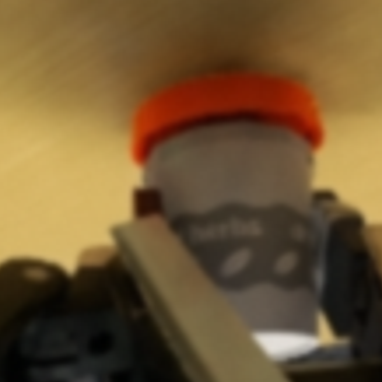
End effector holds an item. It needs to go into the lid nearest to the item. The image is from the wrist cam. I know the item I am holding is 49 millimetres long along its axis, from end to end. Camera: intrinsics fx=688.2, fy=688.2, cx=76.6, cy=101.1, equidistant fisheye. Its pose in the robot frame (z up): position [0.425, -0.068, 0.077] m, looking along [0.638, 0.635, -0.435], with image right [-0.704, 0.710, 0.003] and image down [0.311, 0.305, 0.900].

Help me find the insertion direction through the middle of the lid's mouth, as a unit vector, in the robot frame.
[0.00, 0.00, -1.00]
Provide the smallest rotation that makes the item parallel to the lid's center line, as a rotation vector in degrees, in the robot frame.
[-6, 4, 0]
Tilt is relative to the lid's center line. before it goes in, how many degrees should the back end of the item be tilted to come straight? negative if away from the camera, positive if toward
-7°
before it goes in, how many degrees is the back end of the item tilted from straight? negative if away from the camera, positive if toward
+7°
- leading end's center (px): x=228, y=165
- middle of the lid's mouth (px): x=228, y=150
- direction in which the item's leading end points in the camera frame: [0.02, -0.84, 0.54]
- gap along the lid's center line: 4.3 mm
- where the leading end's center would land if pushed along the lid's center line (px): x=227, y=150
